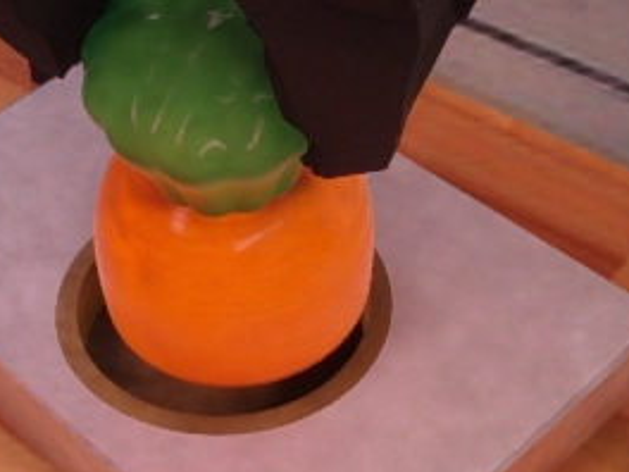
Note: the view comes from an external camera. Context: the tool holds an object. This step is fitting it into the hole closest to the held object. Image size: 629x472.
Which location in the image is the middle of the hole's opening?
(221, 296)
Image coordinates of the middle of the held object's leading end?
(236, 275)
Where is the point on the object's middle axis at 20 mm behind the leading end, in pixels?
(227, 178)
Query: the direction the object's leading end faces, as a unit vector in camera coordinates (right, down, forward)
[0.11, 0.47, 0.88]
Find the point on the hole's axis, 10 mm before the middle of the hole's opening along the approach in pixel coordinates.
(219, 246)
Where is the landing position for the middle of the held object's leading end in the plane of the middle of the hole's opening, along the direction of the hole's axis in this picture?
(236, 292)
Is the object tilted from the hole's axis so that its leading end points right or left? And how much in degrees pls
2.3° right
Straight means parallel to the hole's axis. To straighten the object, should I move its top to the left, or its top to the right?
Top to the right
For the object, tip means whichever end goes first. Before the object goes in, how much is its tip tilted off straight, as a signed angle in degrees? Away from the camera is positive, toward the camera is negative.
+6.0°
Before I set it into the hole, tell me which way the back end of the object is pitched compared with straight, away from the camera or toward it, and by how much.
Toward the camera by 6.0°
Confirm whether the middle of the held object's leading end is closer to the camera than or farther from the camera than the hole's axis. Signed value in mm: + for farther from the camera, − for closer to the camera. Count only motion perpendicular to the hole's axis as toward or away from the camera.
1
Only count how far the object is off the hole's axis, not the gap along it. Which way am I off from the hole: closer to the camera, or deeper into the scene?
Deeper into the scene.
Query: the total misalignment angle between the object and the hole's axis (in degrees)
6.4
